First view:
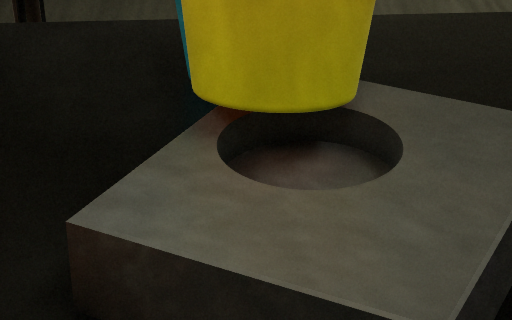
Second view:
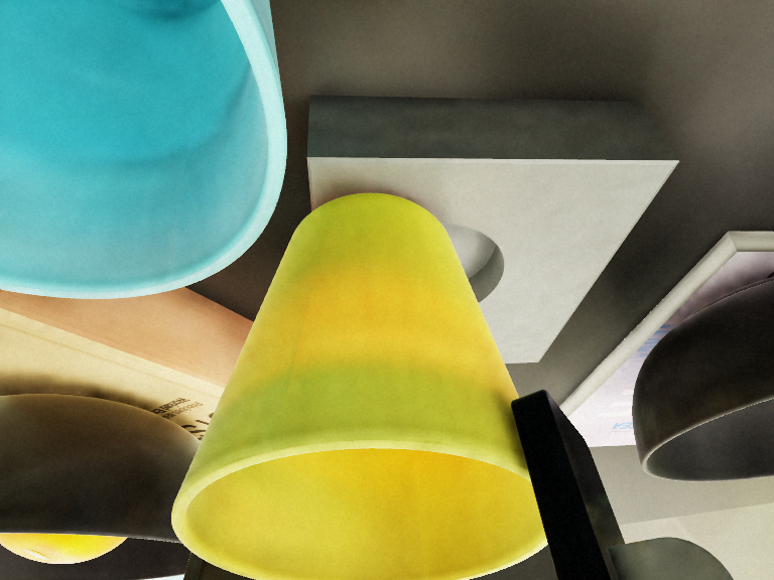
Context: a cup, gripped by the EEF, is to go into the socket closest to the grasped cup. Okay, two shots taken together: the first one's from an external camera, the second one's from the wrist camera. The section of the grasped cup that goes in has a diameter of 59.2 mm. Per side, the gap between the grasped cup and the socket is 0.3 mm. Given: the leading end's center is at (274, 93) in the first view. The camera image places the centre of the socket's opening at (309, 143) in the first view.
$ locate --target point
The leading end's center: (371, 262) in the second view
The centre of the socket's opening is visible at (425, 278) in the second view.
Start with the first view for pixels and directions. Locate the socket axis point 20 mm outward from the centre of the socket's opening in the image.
(311, 85)

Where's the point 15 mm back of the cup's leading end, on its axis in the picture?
(275, 49)

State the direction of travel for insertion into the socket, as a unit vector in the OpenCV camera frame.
[0.00, 0.88, 0.47]

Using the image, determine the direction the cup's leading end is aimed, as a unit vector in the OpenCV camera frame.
[-0.03, 0.95, 0.30]

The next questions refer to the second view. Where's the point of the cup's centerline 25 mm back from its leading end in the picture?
(371, 316)

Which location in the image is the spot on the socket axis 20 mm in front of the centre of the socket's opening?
(432, 324)

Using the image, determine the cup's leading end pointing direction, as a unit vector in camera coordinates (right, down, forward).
[-0.02, -0.69, 0.72]

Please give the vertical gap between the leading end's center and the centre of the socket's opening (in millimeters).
5.9 mm

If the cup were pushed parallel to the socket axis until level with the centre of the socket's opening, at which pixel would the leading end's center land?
(370, 248)

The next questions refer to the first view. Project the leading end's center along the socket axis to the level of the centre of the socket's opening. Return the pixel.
(273, 109)

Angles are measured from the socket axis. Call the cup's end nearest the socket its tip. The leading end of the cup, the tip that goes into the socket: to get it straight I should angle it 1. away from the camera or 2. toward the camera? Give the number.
1

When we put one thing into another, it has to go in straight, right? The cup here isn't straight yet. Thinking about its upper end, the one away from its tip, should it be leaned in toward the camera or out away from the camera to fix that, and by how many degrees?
In toward the camera, 11 degrees.

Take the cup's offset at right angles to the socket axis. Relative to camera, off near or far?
Far

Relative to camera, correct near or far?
Near
